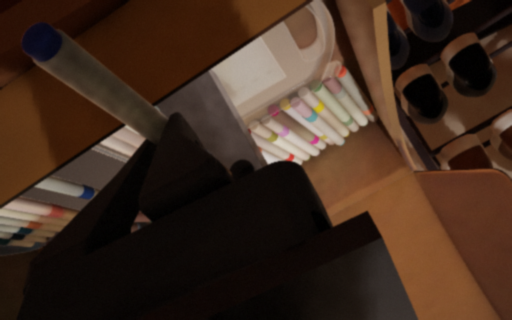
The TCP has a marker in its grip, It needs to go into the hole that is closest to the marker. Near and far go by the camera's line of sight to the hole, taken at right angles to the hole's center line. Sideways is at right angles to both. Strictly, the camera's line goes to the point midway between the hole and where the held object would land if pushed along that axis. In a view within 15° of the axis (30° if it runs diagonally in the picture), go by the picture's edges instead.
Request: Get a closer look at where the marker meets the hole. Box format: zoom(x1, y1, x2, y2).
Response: zoom(180, 130, 290, 240)
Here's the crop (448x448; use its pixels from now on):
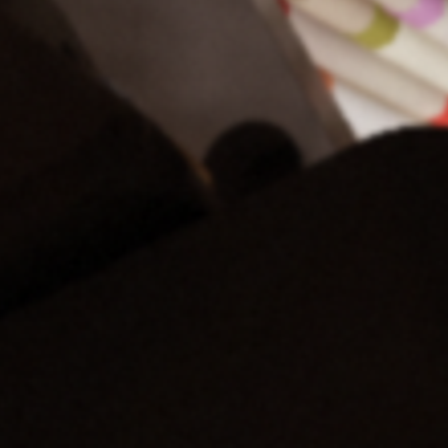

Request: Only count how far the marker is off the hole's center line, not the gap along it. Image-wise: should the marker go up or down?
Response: Up

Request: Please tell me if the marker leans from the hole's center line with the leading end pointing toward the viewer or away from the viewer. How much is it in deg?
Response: Hard to tell from this view: somewhere between 19 degrees toward and 11 degrees away. A closer look or another angle would help.

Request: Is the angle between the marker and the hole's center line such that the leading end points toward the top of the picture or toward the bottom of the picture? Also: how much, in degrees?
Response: Unclear from this view: probably between 20 degrees up and 10 degrees down. I'd look again from closer, or from another side.
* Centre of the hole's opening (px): (250, 174)
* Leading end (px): (179, 195)
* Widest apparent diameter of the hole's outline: 112 px
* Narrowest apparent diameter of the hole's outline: 99 px
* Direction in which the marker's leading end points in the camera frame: [0.29, 0.31, 0.91]
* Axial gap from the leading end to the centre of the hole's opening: 20 mm
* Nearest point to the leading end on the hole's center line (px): (188, 137)
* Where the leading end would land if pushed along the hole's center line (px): (242, 228)
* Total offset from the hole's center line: 7 mm
